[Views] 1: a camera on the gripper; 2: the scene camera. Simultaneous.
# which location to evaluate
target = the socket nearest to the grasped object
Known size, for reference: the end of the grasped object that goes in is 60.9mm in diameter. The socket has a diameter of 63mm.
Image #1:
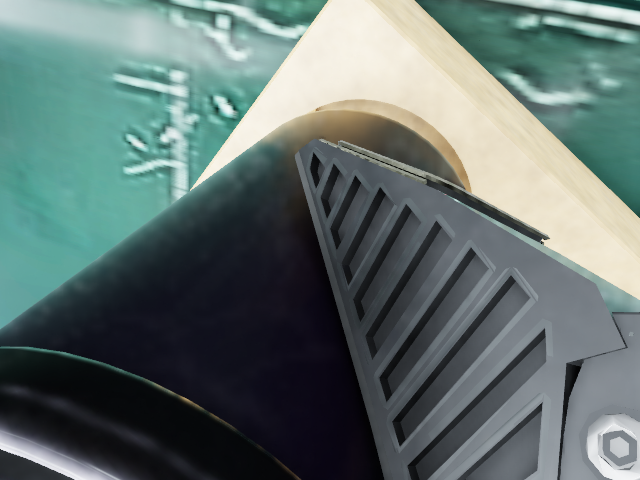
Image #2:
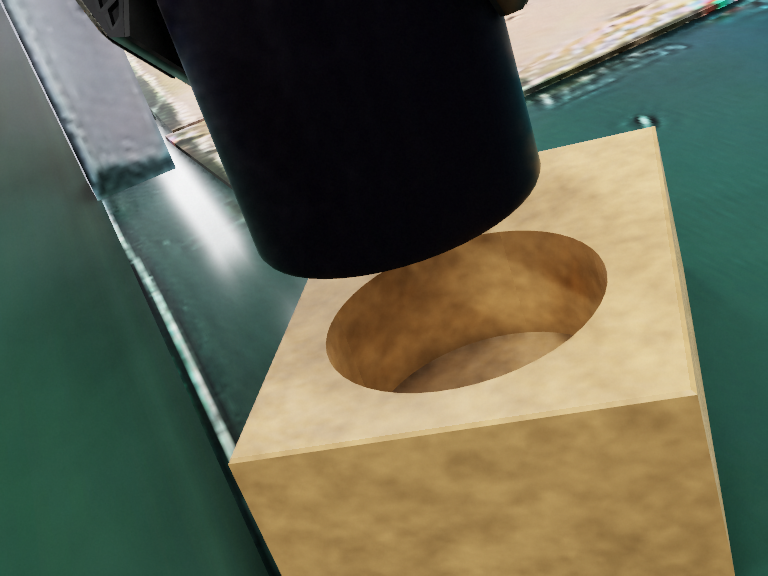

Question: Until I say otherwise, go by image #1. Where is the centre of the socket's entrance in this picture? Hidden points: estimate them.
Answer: (362, 206)

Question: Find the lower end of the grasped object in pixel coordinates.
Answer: (349, 230)

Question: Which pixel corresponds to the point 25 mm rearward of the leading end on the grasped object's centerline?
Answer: (316, 281)

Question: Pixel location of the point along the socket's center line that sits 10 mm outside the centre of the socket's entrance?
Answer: (354, 220)

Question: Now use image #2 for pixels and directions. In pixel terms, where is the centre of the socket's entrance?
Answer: (462, 303)

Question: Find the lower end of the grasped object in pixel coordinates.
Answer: (396, 202)

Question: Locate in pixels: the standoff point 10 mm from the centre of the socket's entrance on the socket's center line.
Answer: (450, 265)

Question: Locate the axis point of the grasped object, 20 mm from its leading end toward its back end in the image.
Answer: (368, 113)

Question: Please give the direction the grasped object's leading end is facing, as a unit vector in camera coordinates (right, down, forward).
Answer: [0.29, 0.84, 0.45]

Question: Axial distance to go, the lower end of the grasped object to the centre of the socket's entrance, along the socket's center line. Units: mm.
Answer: 27.3 mm

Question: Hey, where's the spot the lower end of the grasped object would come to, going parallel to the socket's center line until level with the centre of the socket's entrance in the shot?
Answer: (433, 311)

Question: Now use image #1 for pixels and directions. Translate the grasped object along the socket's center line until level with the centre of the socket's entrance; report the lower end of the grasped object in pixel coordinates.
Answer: (374, 190)

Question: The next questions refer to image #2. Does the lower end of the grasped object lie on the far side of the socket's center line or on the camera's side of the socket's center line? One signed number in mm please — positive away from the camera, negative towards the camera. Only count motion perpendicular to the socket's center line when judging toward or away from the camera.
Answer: 0.8

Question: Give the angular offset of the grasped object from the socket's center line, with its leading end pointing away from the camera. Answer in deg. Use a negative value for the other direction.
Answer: 0
